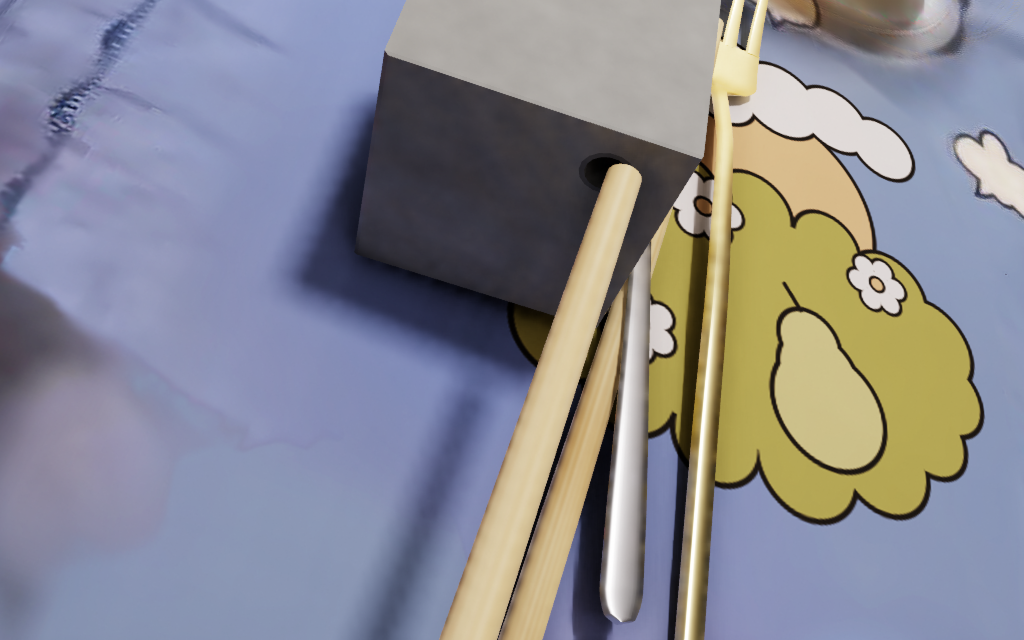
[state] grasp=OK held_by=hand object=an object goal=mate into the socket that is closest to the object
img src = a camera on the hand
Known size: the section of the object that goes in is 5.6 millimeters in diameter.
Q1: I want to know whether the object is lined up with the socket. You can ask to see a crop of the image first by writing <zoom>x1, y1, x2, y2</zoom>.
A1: <zoom>490, 60, 740, 310</zoom>
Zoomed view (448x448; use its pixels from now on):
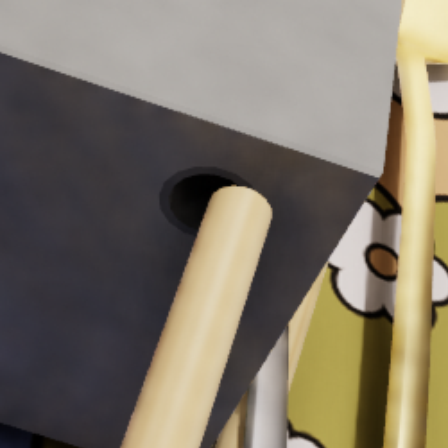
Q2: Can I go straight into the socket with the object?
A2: Not yet. Swing the object's rear end 6° to the right, pivoting on its leading end. Shift the object 2.8 mm to the left and 4.6 mm further from the camera. Then slide it straight in.
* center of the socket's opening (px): (209, 204)
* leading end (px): (242, 203)
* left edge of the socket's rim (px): (168, 197)
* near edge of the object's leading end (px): (247, 180)
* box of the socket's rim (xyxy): [169, 174, 250, 232]
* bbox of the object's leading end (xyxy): [211, 179, 273, 226]
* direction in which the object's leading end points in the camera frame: [0.31, -0.79, 0.53]
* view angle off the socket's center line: 46°
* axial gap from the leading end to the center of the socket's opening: 3.7 mm
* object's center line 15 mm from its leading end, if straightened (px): (218, 339)
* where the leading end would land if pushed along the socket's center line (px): (248, 172)
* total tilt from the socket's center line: 6°
